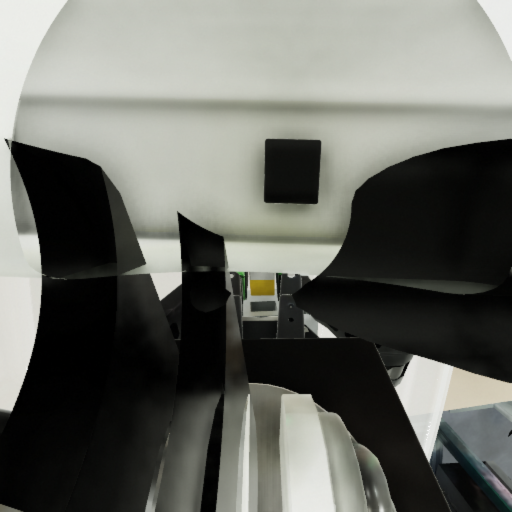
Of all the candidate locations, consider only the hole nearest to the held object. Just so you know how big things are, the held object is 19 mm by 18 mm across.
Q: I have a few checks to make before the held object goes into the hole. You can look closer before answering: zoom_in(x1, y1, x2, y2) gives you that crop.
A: zoom_in(200, 240, 300, 340)
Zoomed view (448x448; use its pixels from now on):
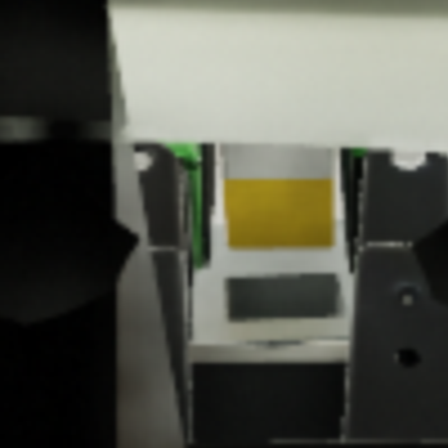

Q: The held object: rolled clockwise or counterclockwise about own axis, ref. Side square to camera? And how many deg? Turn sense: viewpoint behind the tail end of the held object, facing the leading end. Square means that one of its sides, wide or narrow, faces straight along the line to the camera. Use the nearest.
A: clockwise, 2°

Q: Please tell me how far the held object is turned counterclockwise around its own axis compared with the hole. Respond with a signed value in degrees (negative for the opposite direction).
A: -5

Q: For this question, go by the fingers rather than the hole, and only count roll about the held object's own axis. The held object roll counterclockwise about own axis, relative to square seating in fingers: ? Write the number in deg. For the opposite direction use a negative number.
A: -1

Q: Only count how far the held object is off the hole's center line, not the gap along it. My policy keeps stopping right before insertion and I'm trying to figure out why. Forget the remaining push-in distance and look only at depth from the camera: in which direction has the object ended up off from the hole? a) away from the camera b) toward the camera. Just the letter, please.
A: a

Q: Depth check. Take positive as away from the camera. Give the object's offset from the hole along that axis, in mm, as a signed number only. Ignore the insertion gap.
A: +5.8

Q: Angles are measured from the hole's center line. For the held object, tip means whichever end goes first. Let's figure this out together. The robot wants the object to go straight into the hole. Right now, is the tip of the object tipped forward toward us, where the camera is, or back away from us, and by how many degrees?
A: Forward toward us, 5 degrees.
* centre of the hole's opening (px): [284, 295]
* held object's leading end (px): [281, 248]
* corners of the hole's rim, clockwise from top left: [225, 277], [336, 272], [349, 316], [226, 321]
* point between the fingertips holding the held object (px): [276, 68]
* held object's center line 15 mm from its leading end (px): [279, 165]
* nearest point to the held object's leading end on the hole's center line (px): [283, 261]
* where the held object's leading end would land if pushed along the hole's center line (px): [281, 282]
